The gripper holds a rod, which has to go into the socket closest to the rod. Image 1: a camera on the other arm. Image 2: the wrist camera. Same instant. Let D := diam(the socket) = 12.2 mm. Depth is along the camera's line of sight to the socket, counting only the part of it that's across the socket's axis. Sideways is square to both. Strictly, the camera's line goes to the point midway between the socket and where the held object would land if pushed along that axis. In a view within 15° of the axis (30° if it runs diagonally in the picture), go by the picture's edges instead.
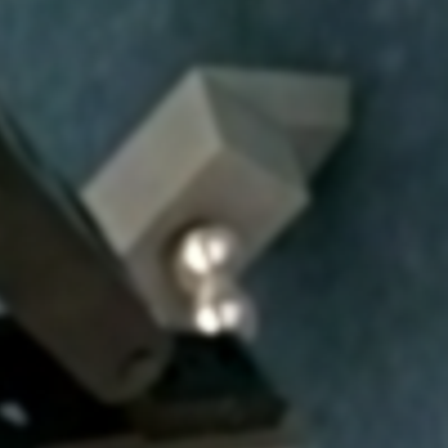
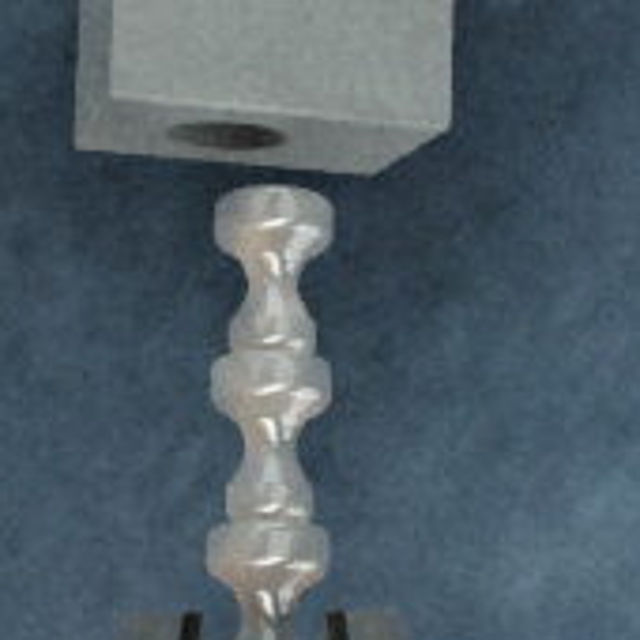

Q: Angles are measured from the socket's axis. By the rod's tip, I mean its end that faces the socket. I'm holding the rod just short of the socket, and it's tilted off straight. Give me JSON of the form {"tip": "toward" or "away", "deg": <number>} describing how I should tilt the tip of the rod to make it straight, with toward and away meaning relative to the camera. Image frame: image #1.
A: {"tip": "toward", "deg": 6}

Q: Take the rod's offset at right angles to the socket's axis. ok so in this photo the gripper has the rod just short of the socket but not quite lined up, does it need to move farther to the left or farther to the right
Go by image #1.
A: farther to the left

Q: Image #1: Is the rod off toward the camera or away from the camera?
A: toward the camera

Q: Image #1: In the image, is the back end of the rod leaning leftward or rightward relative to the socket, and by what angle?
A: Leftward, 5°

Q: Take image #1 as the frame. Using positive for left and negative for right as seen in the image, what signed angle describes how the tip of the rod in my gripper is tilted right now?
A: -5°

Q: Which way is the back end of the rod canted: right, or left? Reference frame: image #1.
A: It's canted left.
